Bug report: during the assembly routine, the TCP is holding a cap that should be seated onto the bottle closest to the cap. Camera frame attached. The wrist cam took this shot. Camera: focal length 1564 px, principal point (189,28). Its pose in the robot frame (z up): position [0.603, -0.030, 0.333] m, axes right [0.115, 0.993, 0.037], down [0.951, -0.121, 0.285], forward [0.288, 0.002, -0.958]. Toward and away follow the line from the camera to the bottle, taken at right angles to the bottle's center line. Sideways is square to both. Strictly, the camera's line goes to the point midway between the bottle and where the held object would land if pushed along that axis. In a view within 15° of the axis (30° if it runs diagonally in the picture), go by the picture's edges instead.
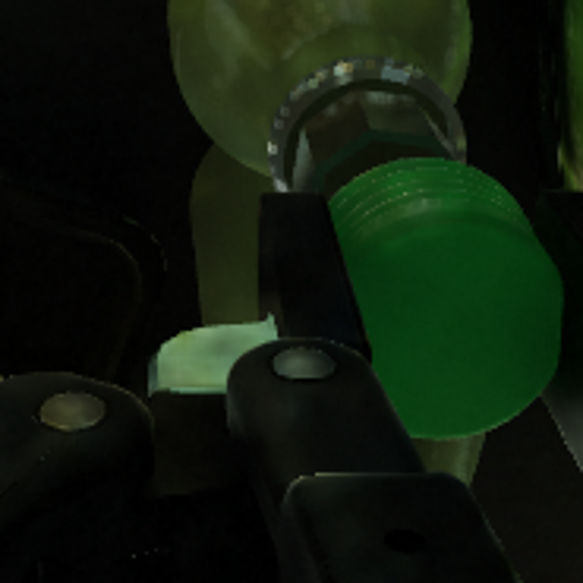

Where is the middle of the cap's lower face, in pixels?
(415,261)
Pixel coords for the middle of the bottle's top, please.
(388,207)
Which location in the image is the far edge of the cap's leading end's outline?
(454,357)
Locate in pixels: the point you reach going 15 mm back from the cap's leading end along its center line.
(441,318)
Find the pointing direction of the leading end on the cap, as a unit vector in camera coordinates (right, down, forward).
[-0.04, -0.24, 0.97]
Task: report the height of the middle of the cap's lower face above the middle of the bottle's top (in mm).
12.1 mm
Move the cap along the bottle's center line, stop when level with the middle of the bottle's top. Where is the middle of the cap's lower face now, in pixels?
(397,218)
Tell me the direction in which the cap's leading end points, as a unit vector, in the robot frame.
[0.04, -0.01, -1.00]
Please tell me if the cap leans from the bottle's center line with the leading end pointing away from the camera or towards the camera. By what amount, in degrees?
away, 2°
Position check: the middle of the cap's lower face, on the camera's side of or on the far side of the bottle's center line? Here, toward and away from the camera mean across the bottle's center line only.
far side
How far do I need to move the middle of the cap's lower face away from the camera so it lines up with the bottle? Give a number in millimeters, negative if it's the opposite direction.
-1.7
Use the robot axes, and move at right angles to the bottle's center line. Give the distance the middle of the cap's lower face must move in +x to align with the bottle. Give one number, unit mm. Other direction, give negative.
-1.5
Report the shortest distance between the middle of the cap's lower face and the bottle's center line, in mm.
1.8 mm
